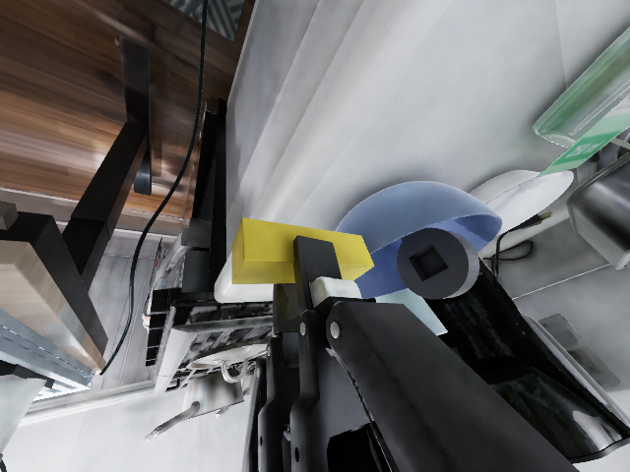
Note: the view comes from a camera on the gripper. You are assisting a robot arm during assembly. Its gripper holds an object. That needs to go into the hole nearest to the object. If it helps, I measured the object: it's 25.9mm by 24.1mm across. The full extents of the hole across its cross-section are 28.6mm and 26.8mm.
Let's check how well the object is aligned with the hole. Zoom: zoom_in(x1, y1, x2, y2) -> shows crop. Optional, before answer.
zoom_in(170, 30, 540, 400)
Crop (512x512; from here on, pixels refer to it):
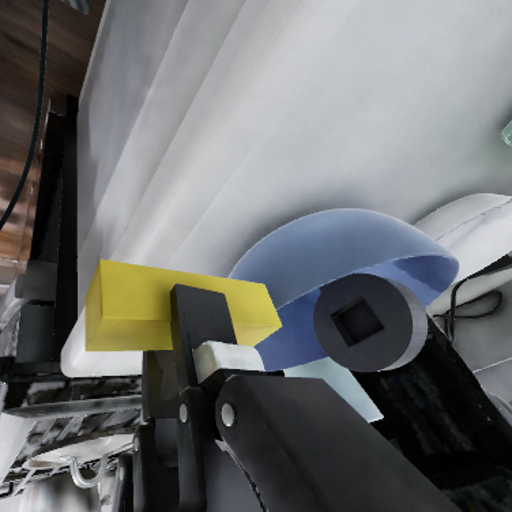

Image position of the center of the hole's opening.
(354, 321)

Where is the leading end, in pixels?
(257, 317)

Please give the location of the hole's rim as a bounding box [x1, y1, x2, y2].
[329, 294, 384, 347]

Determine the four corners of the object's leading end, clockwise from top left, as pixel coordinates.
(235, 309), (264, 283), (283, 326), (249, 349)

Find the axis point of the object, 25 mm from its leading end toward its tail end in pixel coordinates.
(217, 314)

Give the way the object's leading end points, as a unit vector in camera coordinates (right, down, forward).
[0.85, 0.11, 0.52]

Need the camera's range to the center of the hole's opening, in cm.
22.3 cm

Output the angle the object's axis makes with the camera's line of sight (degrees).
47°

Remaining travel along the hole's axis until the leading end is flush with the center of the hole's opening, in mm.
96 mm

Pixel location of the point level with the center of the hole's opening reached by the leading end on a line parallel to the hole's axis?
(360, 321)

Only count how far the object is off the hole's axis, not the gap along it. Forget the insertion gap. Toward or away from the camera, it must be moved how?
Away from the camera

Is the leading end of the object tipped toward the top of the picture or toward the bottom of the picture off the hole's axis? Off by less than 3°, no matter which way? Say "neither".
neither

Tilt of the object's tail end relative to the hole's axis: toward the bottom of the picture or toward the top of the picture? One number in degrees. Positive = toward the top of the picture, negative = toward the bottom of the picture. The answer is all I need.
1

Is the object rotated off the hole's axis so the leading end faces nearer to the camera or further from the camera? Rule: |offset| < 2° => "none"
none
